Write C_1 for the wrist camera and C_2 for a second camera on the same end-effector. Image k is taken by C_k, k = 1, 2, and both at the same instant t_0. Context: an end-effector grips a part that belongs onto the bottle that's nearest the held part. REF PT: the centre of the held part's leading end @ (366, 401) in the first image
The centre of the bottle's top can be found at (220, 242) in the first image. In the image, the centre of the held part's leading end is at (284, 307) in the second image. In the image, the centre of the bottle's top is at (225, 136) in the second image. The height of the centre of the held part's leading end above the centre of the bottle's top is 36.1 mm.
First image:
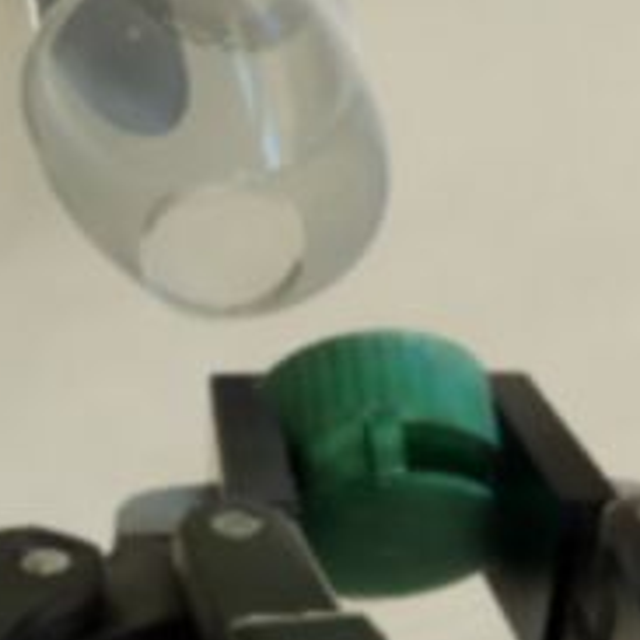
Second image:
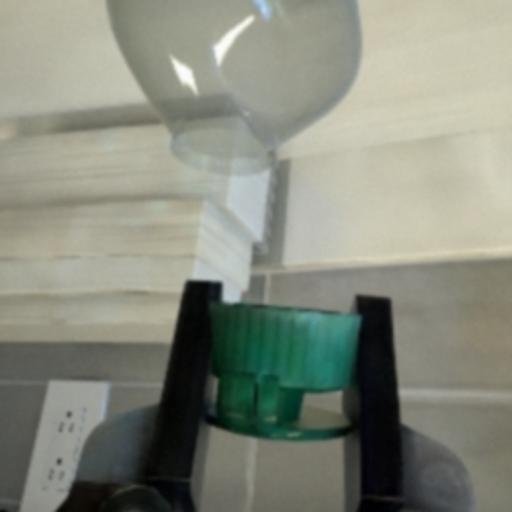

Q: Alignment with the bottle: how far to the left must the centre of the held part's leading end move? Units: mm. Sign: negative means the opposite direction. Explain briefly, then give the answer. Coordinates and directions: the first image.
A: Leading end at (366, 401), bottle at (220, 242)
Gap along the axis ≈ 36.1 mm
Pushed straight on, it lands at (329, 238)
Its miss has a component of 108.0 px to the right
Scale that way ≈ 6.94 px/mm
Offset = 108.0 / 6.94 = 15.6 mm
=> +15.6
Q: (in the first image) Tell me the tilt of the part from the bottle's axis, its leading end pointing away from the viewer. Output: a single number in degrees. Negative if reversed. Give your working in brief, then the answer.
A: Leading end at (366, 401)
20 mm back along its center line: (386, 542)
If it were straight, that would be at (392, 517)
The difference has a component of 27.8 px away from the viewer
At about 5.88 px/mm, that's 27.8 / 5.88 = 4.7 mm
Its back end leans asin(4.7 / 20) = 14° that way, so its leading end points toward the viewer
=> -14
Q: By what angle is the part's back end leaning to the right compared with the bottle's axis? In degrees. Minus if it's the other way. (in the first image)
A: -3
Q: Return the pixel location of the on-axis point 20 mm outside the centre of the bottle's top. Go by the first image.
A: (230, 326)
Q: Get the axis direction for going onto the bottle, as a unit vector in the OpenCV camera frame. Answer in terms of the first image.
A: [0.00, -0.67, 0.75]
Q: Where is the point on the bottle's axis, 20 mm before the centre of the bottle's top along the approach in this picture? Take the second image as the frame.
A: (214, 222)
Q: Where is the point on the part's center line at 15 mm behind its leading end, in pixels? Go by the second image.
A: (278, 390)
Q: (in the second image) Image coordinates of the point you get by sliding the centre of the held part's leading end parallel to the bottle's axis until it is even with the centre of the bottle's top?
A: (297, 141)
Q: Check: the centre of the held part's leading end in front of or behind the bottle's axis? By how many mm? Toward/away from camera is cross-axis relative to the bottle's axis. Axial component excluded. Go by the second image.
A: 1.1 mm in front
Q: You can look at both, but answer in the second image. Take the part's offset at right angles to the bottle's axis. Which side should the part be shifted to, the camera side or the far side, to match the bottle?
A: The far side, 1.1 mm.
